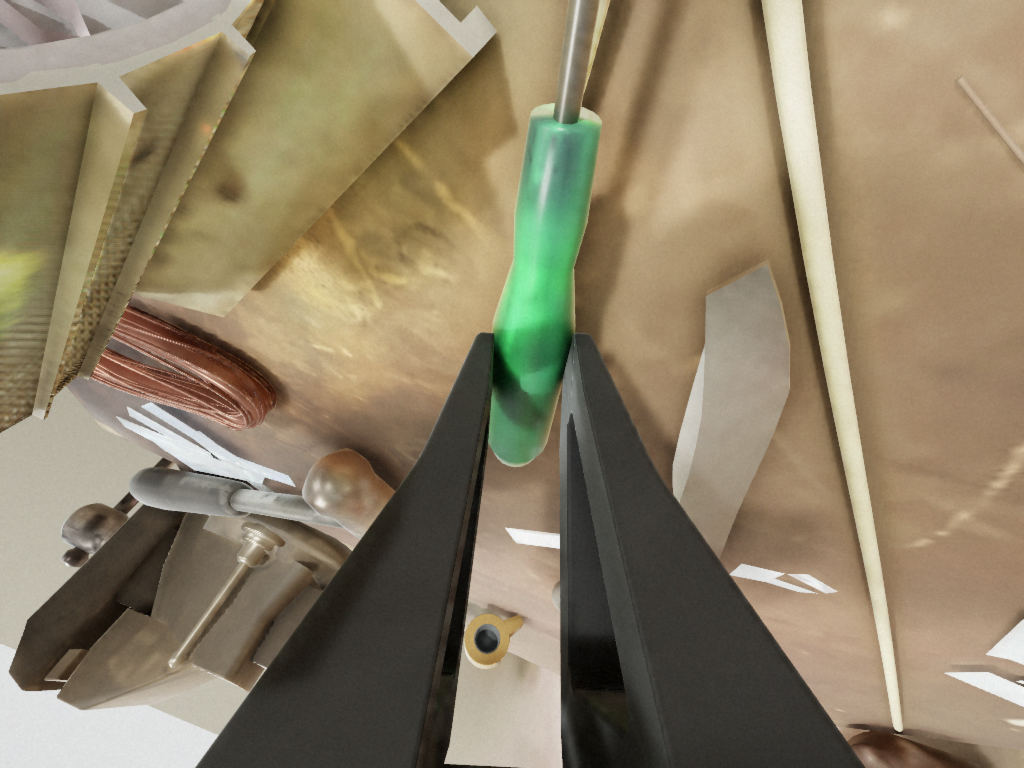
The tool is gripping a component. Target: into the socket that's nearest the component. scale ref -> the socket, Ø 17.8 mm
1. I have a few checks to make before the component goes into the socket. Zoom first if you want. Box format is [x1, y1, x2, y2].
[200, 308, 660, 768]
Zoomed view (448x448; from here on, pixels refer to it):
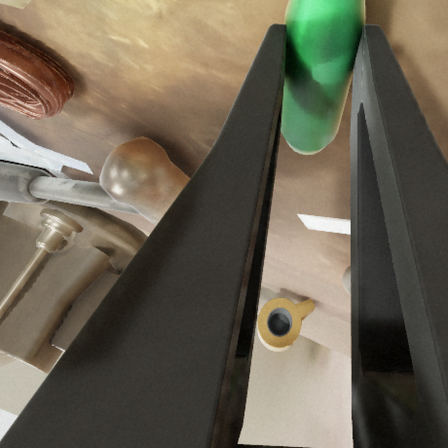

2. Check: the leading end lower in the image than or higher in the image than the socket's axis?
Higher

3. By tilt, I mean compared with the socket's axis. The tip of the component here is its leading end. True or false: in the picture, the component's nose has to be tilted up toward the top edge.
False

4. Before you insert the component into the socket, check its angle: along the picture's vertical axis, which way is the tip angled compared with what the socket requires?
Up

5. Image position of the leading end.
(306, 137)

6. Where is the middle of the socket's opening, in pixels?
(279, 321)

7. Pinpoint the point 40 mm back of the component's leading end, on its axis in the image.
(319, 55)

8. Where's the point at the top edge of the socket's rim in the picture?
(280, 308)

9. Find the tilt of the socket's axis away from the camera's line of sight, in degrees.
9.5 deg

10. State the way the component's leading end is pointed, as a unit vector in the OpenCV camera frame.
[-0.07, 0.59, 0.80]

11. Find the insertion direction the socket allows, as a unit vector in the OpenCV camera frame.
[-0.09, 0.64, 0.77]

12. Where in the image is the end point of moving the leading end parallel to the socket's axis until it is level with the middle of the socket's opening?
(276, 311)

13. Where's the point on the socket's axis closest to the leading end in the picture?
(316, 158)
